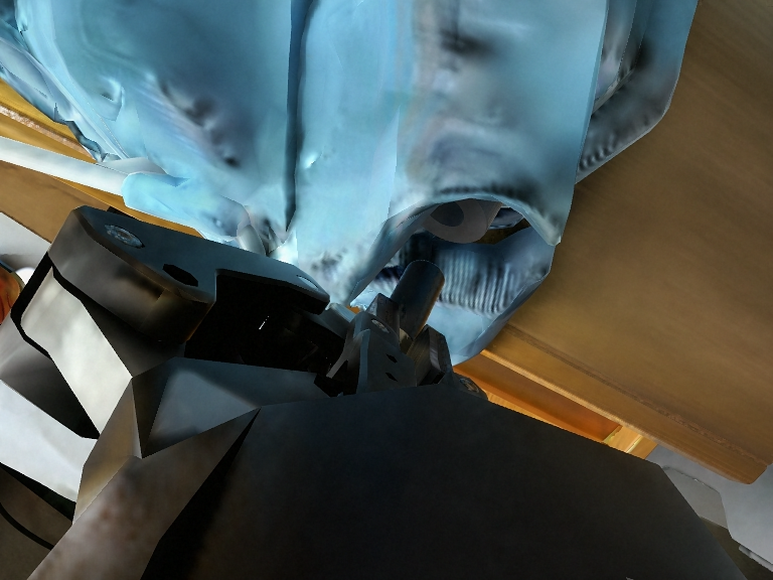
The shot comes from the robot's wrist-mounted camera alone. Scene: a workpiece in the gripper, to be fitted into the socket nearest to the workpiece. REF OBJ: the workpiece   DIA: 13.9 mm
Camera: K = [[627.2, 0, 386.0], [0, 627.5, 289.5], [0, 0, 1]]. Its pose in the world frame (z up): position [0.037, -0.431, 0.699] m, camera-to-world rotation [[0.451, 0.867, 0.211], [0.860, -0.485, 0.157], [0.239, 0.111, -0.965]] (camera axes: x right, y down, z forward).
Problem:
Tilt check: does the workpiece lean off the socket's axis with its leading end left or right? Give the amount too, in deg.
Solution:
3 degrees left
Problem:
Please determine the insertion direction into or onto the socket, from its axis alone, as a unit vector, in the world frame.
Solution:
[-0.33, 0.85, -0.41]
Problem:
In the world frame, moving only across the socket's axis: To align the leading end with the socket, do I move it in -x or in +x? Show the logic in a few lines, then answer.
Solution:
Move right ≈ -6.8 mm, along [0.84, 0.46, 0.28]
Move away from the camera ≈ 2.7 mm, along [0.43, -0.25, -0.87]
x: -6.8 × 0.84 + 2.7 × 0.43 = -4.6 mm
So: -x
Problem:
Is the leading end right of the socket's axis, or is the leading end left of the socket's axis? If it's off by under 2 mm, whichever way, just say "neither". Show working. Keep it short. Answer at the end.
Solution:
Leading end at (426, 274), socket at (444, 210)
Gap along the axis ≈ 28.4 mm
Pushed straight in, it lands at (462, 216)
Its miss has a component of 18.8 px right
Scale that way ≈ 2.78 px/mm
Offset = 18.8 / 2.78 = 6.8 mm
So: right
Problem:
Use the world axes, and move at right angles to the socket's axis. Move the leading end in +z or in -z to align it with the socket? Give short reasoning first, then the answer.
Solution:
Move right ≈ -6.8 mm, along [0.84, 0.46, 0.28]
Move away from the camera ≈ 2.7 mm, along [0.43, -0.25, -0.87]
z: -6.8 × 0.28 + 2.7 × -0.87 = -4.3 mm
So: -z
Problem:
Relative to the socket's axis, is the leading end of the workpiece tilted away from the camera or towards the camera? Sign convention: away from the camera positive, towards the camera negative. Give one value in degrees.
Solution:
15
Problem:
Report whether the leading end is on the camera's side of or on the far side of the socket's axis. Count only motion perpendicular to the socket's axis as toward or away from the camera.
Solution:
camera's side
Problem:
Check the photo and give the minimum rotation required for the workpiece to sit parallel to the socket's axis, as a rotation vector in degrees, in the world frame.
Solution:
[14, 6, 2]
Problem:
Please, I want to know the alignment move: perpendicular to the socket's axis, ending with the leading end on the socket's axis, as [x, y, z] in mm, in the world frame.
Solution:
[-4.5, -3.8, -4.3]
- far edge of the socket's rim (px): (437, 221)
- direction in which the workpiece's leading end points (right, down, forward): [0.37, -0.64, 0.67]
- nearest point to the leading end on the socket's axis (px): (407, 267)
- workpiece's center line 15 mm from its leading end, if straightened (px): (404, 308)
